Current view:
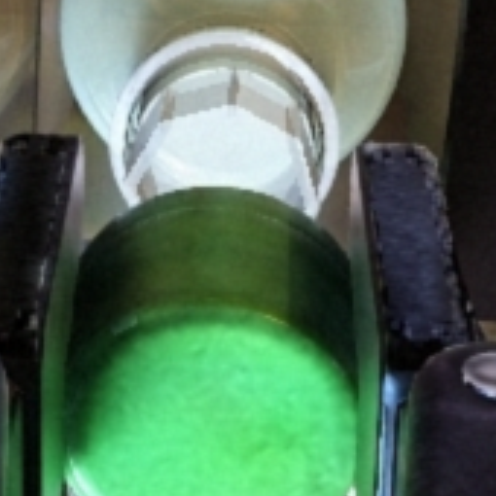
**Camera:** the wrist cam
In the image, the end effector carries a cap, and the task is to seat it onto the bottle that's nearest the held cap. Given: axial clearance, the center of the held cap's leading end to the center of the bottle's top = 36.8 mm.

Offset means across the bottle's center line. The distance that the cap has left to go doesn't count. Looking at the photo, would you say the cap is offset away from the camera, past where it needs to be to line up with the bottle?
No

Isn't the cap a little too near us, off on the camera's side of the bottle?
Yes

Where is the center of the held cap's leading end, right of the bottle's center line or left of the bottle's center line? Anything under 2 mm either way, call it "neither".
neither

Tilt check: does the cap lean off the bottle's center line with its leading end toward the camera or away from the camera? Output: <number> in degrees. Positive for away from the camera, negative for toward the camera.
-9

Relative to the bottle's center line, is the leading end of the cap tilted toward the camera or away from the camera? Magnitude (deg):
Toward, 9 degrees

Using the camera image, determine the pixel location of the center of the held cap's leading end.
(214, 316)

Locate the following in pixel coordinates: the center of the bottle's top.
(220, 197)

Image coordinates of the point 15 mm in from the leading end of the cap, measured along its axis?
(211, 419)

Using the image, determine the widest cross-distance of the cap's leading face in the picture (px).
298 px

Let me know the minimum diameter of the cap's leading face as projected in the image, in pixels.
255 px

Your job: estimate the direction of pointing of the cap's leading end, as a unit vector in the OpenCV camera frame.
[0.02, -0.37, 0.93]

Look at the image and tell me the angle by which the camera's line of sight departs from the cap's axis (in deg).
32 degrees

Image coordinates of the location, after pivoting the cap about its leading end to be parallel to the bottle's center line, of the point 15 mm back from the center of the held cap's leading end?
(209, 393)

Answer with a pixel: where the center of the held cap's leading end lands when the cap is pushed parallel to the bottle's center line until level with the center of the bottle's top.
(224, 173)
